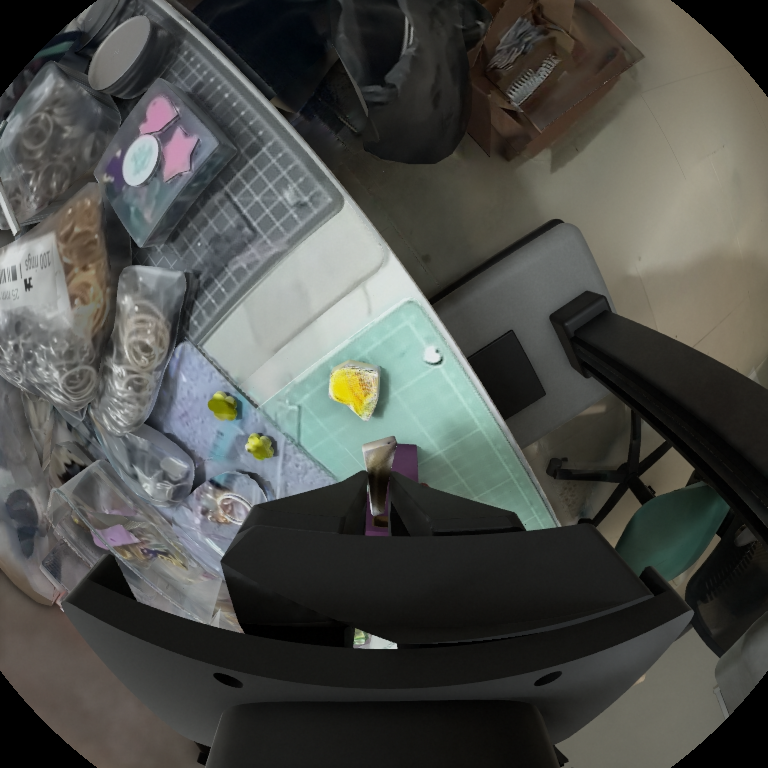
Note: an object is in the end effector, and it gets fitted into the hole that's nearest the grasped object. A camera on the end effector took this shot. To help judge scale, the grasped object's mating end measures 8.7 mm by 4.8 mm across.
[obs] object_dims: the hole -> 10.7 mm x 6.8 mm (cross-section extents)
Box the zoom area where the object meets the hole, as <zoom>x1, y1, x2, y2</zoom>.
<zoom>340, 430, 450, 540</zoom>
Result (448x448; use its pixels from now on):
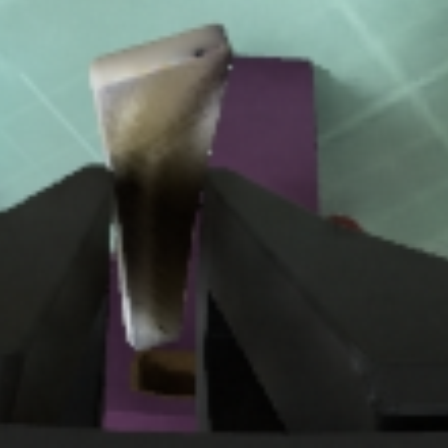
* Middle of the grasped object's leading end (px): (152, 333)
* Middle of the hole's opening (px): (183, 374)
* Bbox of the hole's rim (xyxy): [135, 351, 231, 397]
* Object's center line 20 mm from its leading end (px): (156, 214)
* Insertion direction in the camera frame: [-0.04, 0.92, 0.39]
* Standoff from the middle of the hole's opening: 4.7 mm
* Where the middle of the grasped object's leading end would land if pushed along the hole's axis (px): (150, 361)

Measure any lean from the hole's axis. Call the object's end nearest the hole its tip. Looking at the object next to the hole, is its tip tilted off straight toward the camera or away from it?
Its tip is tilted off away from the camera.

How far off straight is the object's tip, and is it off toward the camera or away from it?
7.1°, away from the camera

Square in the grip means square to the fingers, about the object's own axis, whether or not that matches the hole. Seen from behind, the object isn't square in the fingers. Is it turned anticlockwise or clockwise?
anticlockwise

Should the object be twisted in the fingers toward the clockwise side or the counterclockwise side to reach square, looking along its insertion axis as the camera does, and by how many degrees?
the clockwise side, 13.9 degrees

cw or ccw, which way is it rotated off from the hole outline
ccw

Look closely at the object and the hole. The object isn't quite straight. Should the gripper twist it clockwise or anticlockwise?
clockwise

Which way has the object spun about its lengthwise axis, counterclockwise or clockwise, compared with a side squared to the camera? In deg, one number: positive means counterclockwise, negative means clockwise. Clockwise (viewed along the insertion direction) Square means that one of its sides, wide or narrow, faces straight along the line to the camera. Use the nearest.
14.9
